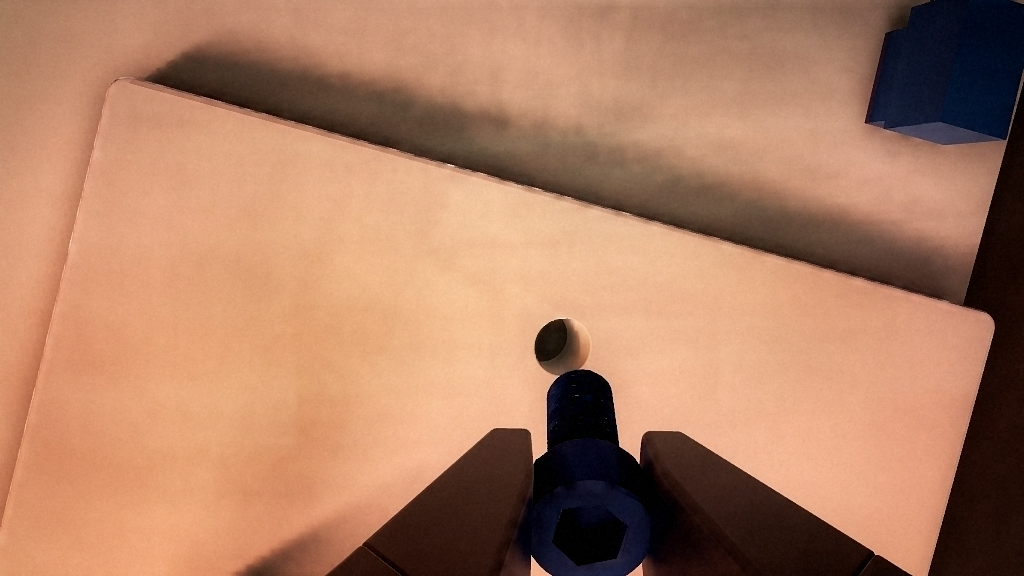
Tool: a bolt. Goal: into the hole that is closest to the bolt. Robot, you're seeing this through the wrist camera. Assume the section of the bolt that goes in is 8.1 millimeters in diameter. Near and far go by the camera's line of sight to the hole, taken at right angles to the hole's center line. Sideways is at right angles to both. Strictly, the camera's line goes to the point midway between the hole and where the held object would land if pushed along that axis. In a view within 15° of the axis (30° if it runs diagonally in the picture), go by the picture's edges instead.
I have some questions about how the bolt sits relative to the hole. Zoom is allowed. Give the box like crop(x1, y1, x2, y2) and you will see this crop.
crop(370, 126, 820, 576)
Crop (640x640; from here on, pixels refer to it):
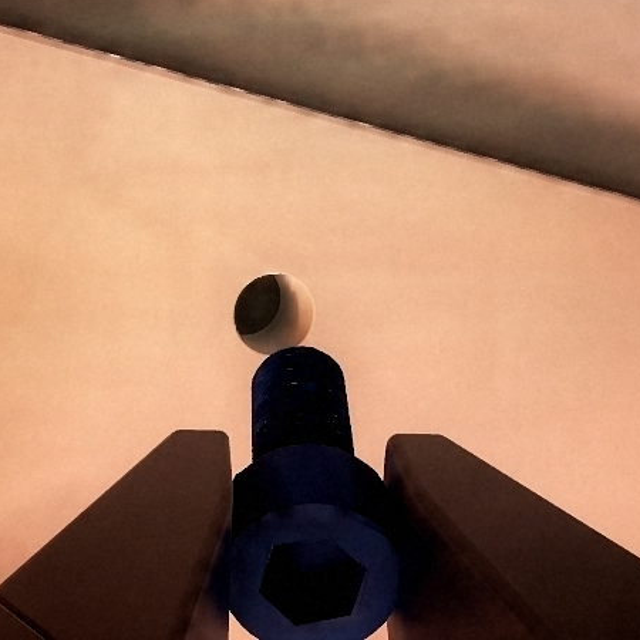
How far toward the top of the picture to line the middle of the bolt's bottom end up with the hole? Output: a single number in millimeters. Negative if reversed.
5
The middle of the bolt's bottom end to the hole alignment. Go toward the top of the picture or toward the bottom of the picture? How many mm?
Up, 5 mm
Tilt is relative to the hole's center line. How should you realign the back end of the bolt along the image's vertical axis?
Tilt it up
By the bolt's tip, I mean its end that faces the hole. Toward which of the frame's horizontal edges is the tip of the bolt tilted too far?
Toward the top edge
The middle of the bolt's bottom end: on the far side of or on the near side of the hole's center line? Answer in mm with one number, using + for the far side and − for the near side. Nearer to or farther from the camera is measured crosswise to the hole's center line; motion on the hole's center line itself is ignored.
-6
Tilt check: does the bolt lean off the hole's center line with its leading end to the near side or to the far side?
Far side
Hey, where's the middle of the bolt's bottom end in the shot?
(298, 384)
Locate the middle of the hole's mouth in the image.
(274, 314)
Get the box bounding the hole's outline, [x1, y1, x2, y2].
[235, 274, 312, 353]
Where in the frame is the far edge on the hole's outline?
(307, 334)
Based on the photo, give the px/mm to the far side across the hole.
8.6
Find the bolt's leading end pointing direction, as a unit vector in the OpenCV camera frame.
[0.03, -0.38, 0.92]
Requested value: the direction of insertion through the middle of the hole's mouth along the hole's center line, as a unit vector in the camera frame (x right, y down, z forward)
[-0.21, -0.08, 0.97]
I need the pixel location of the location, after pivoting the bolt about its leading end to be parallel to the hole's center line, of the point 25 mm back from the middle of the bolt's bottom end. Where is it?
(394, 451)
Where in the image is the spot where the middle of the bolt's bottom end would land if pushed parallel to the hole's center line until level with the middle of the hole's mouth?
(208, 323)
